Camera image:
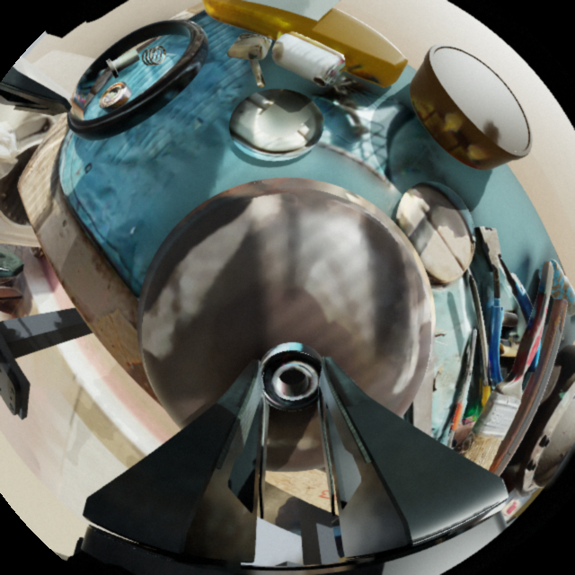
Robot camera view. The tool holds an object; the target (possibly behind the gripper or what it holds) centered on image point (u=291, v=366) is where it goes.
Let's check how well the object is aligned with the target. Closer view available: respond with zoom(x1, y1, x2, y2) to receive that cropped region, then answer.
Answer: zoom(150, 230, 440, 520)
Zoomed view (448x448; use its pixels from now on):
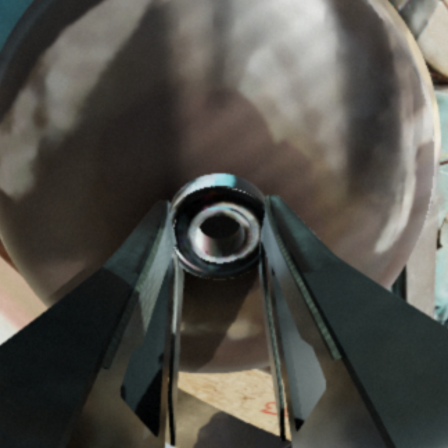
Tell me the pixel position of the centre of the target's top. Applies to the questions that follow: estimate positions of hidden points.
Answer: x=217, y=210
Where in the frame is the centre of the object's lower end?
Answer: x=219, y=220
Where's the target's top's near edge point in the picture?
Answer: x=207, y=72
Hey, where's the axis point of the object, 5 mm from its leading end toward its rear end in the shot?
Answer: x=219, y=229
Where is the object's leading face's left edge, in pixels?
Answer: x=167, y=223
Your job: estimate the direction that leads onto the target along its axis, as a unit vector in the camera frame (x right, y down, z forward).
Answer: [-0.01, -0.05, 1.00]
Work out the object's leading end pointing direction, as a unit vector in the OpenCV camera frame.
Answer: [-0.01, -0.14, 0.99]
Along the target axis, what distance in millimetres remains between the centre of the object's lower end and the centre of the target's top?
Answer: 3.6 mm
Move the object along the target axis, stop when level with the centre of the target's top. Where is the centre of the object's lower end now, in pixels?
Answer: x=218, y=215
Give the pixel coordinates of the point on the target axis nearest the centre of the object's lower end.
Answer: x=218, y=215
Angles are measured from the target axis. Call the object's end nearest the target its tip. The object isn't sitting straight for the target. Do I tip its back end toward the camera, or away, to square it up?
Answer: Toward
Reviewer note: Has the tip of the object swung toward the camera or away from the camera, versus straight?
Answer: The tip has swung 5° toward the camera.
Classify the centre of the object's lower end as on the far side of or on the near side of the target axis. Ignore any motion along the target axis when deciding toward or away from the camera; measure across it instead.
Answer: far side
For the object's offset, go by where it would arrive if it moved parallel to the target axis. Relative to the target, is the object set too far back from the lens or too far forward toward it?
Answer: Too far back from the lens, 1.4 mm.
